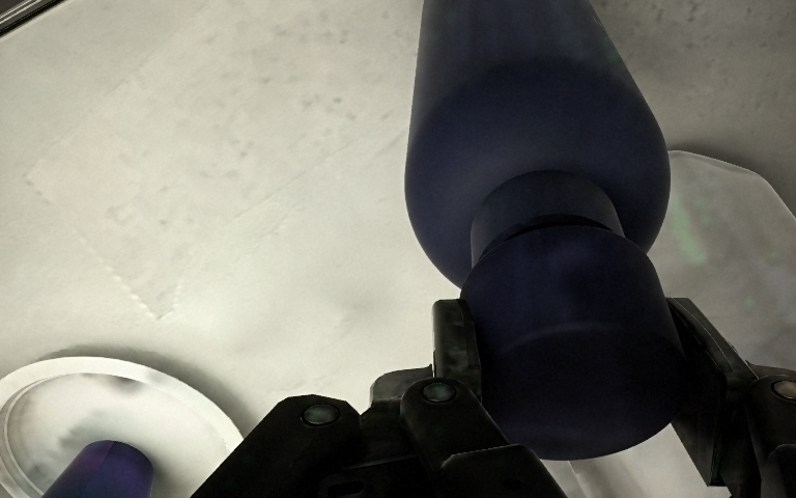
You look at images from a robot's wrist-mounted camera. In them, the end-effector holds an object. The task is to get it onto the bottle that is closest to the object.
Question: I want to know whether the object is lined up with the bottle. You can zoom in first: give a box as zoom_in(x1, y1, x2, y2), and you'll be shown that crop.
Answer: zoom_in(360, 110, 720, 470)
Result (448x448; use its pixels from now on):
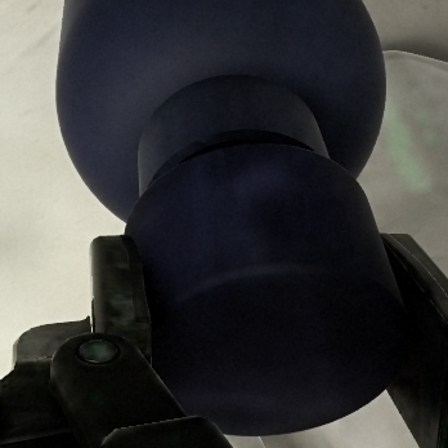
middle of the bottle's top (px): (240, 216)
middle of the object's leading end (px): (245, 233)
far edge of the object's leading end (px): (259, 310)
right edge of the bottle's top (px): (343, 197)
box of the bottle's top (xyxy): [140, 129, 342, 295]
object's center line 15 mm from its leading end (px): (258, 299)
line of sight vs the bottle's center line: 35°
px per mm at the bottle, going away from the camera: 4.5
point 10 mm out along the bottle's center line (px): (247, 249)
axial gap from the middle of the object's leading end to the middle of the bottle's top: 8.4 mm
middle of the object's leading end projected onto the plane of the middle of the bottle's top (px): (239, 206)
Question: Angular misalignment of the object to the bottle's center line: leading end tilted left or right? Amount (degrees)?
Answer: 0°
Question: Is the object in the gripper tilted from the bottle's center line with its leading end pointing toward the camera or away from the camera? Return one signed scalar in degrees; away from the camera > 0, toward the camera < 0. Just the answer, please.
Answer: -10
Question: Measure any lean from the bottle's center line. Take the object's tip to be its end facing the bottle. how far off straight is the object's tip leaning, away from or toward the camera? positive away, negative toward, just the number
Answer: -10°
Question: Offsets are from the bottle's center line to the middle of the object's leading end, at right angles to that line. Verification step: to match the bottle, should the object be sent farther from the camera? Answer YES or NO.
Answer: YES
